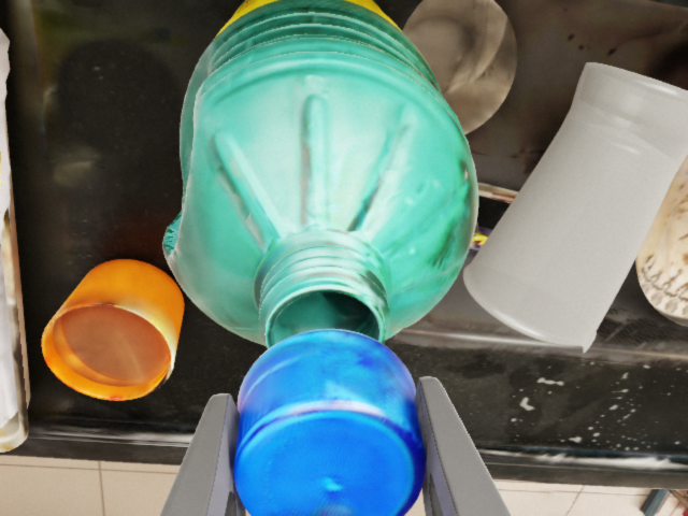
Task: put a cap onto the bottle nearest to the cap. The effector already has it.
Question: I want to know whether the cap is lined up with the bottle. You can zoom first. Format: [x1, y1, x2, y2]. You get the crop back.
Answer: [150, 146, 520, 516]
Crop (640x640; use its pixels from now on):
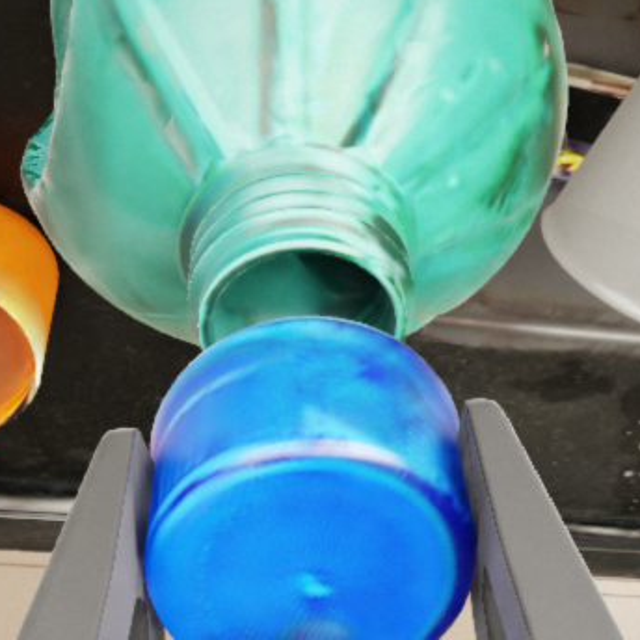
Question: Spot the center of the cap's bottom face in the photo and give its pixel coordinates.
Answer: (306,441)
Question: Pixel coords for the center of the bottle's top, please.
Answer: (303,332)
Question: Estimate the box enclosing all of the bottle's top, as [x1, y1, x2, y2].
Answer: [197, 245, 407, 409]
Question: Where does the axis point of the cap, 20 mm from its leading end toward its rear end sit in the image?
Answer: (313,579)
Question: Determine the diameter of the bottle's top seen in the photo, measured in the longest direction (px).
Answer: 210 px
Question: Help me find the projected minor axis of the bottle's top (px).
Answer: 163 px
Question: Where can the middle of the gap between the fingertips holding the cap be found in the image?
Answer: (304,434)
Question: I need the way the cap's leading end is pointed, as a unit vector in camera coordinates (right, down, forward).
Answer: [-0.06, -0.42, 0.91]
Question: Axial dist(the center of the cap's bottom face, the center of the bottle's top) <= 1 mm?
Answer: No
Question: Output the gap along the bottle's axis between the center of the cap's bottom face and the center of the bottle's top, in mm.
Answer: 17 mm
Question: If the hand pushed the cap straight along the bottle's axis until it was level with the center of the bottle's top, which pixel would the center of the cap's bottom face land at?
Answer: (301,343)
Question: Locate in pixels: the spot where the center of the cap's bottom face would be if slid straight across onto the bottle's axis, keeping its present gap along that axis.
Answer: (309,430)
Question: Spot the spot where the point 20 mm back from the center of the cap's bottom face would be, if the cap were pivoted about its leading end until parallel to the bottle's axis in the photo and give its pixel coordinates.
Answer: (314,596)
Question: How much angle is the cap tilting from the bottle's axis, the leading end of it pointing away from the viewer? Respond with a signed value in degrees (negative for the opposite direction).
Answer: +7
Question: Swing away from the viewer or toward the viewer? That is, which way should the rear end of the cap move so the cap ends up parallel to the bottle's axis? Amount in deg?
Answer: Away, 7°
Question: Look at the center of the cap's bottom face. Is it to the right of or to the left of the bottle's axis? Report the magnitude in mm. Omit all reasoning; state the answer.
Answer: 0 mm
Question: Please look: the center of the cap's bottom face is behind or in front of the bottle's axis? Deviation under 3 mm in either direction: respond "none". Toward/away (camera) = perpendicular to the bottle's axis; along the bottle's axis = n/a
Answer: none
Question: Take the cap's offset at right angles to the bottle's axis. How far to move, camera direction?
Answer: 2 mm toward the camera.
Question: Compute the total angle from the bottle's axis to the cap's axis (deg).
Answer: 7°
